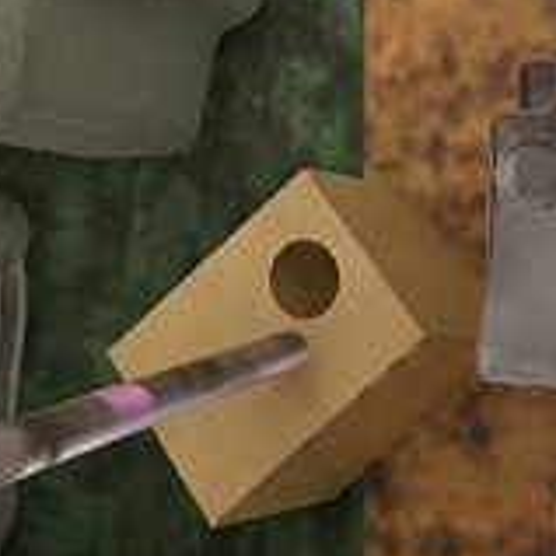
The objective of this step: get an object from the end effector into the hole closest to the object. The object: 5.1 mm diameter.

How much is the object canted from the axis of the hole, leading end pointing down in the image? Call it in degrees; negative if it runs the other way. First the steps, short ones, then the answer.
Leading end at (293, 348)
50 mm back along its center line: (157, 397)
If it were straight, that would be at (98, 355)
The difference has a component of 40.7 px down in the image
At about 9.62 px/mm, that's 40.7 / 9.62 = 4.2 mm
Its tail end leans asin(4.2 / 50) = 5° that way, so its leading end points up in the image
Answer: -5
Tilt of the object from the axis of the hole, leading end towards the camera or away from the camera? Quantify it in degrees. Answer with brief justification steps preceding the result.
If it were straight, the object would be seen about 26° from end-on
It's seen about 18° from end-on
Its tail end leans 26 - 18 = 8° towards the camera, so its leading end points away from the camera
Answer: 8° away
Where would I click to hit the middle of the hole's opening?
(304, 279)
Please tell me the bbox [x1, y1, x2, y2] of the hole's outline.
[269, 239, 339, 319]
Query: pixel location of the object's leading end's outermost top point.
(293, 328)
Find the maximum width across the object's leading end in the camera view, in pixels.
38
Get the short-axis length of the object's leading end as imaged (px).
35
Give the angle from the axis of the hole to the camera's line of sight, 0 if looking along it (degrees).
25
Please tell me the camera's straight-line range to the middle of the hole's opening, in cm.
22.1 cm
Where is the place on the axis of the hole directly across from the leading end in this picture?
(297, 278)
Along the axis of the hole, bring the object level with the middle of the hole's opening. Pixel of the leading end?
(300, 347)
